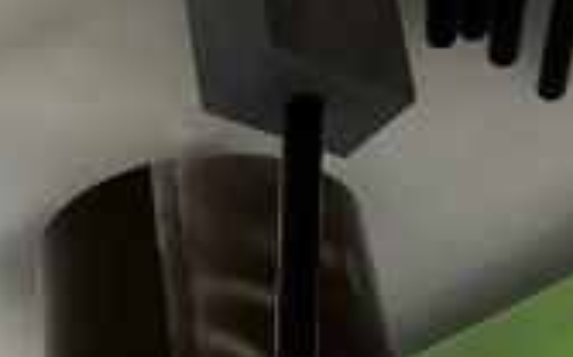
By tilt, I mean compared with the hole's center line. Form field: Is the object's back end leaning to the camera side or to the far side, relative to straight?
The back end leans 4.8° to the camera side.

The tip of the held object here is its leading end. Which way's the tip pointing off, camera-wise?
Away from the camera.

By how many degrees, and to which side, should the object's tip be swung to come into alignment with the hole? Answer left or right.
9.3 degrees, left

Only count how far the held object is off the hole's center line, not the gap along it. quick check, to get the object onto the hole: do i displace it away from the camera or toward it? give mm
away from the camera, 2.9 mm

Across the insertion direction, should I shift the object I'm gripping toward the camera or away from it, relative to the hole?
I should shift it away from the camera.
